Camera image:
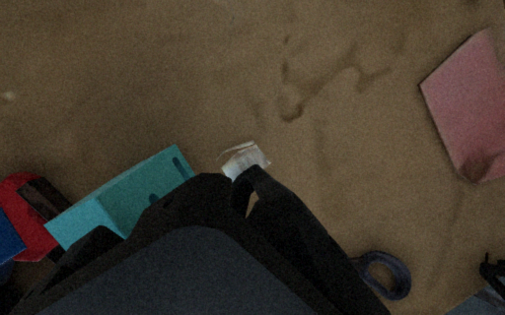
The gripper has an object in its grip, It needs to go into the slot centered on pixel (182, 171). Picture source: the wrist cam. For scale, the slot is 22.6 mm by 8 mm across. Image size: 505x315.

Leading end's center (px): x=227, y=176
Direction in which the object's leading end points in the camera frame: [-0.85, 0.52, 0.01]
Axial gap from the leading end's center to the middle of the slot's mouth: 30.2 mm
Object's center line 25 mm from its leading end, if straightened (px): x=263, y=159
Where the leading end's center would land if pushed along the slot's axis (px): x=186, y=196

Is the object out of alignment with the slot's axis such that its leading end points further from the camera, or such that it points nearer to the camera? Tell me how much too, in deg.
Nearer, 14°

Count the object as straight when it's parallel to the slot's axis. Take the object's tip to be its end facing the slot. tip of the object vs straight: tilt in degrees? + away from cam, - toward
-14°

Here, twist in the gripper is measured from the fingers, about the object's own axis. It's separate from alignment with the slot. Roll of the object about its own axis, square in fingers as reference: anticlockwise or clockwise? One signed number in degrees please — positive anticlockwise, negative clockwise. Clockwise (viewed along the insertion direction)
-7

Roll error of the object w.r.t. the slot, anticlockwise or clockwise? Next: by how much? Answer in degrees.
Anticlockwise, 4°

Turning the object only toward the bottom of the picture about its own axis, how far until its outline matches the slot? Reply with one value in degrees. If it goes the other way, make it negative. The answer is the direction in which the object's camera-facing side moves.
-4

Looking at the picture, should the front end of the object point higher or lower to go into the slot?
higher

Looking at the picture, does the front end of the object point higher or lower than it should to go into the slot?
lower

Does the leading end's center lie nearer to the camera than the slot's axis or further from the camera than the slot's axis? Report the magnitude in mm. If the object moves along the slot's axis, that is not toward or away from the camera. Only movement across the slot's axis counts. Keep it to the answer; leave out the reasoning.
Nearer, 9.3 mm

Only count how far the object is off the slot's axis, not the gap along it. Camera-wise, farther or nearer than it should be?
Nearer
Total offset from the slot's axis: 17.9 mm
